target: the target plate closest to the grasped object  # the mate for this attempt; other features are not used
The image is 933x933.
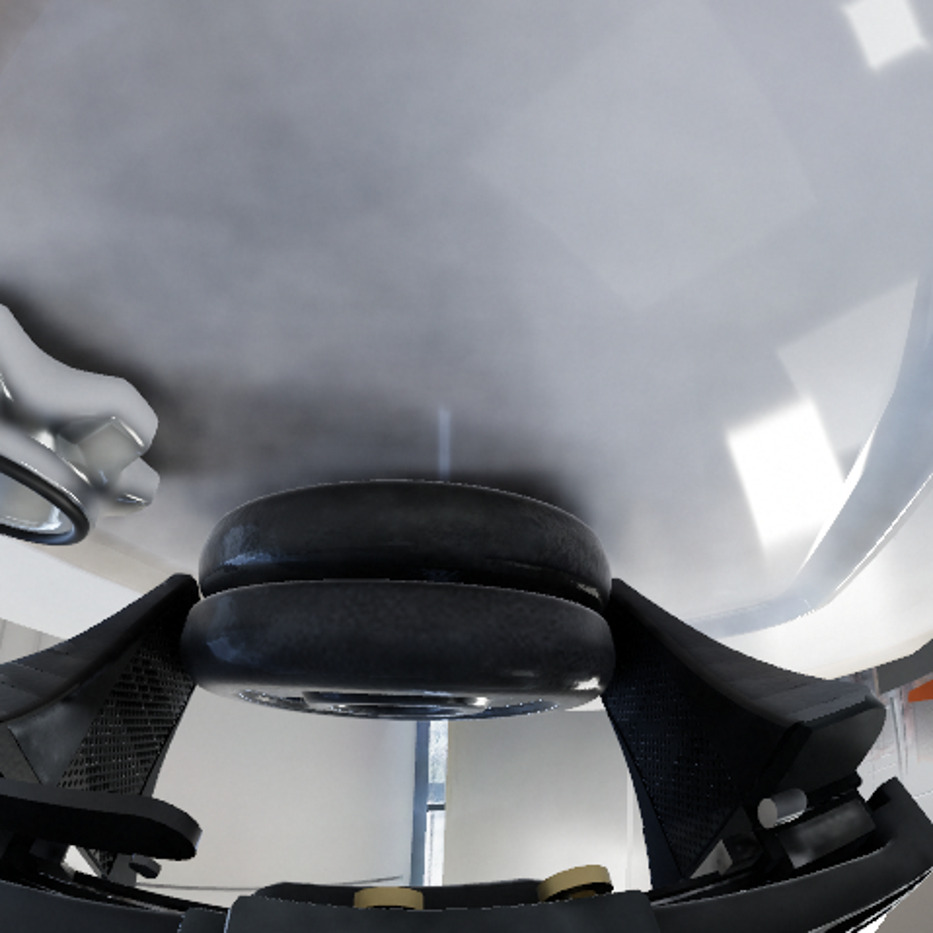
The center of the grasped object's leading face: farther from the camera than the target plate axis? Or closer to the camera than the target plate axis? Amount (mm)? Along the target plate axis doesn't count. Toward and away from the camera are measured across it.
Hard to tell from this view: somewhere between 4.0 mm closer and 6.0 mm farther. I'd look again from closer, or from another side.
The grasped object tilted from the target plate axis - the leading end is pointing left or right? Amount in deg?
0 degrees
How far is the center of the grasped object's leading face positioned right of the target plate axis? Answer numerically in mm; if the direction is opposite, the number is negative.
-0.4
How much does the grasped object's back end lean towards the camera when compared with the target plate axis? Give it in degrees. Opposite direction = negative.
+1
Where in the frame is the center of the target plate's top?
[400, 628]
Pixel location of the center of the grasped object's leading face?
[398, 640]
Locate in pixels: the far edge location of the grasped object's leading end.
[397, 670]
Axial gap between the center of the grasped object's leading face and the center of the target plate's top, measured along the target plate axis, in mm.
2.9 mm
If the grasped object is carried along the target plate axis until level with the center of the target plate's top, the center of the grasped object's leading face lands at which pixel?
[398, 628]
